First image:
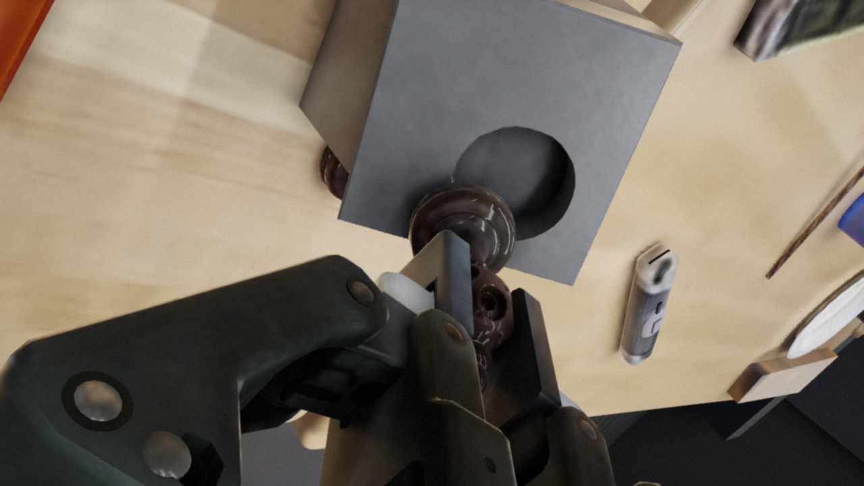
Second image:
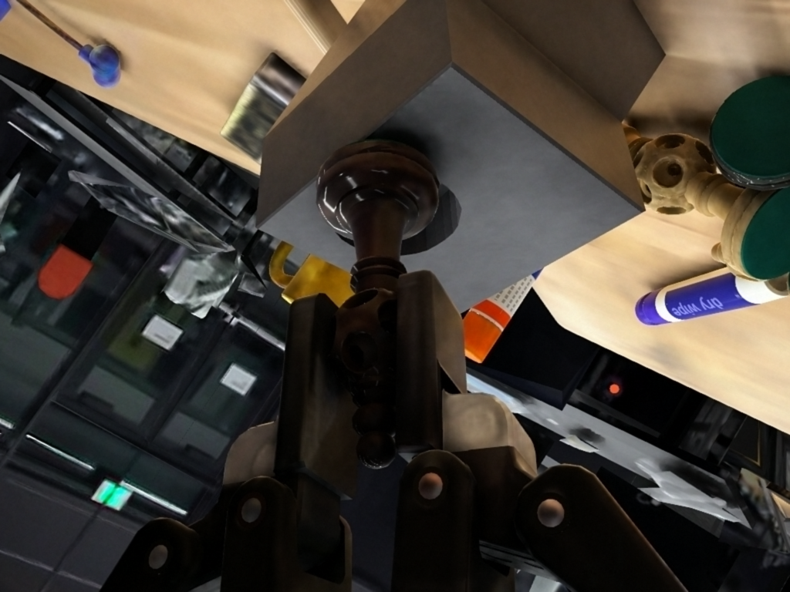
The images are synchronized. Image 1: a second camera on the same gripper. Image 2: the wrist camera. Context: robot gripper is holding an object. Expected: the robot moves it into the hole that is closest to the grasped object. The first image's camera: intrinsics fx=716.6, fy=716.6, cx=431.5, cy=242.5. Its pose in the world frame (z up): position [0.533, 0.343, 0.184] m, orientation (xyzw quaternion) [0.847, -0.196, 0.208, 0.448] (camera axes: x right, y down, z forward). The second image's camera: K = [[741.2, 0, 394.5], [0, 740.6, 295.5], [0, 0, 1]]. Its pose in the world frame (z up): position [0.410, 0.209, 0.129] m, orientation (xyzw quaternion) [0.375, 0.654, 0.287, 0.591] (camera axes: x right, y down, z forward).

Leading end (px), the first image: [462, 228]
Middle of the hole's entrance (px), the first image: [512, 186]
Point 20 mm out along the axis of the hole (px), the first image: [518, 216]
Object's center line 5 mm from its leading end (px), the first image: [462, 236]
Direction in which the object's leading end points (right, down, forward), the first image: [0.03, -0.46, 0.89]
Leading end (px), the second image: [377, 180]
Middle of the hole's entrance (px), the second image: [395, 217]
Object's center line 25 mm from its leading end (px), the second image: [378, 267]
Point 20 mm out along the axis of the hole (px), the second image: [398, 282]
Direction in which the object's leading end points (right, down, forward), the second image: [-0.02, -0.83, 0.55]
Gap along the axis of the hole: 3.0 mm
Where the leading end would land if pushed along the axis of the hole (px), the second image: [377, 171]
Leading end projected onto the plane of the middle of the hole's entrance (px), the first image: [461, 223]
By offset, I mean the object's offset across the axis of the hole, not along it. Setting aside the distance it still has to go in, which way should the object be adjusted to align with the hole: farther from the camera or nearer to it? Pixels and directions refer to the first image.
Nearer
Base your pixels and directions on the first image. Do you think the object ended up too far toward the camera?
No
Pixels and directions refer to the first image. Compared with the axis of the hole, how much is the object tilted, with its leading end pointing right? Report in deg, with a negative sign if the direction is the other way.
0
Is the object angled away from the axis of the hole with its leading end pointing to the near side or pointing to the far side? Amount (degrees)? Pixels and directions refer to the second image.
1° to the far side
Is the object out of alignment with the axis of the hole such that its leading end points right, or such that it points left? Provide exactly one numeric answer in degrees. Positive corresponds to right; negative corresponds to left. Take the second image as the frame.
1
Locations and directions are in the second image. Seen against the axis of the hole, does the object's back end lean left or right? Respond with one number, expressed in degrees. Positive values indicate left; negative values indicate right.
1
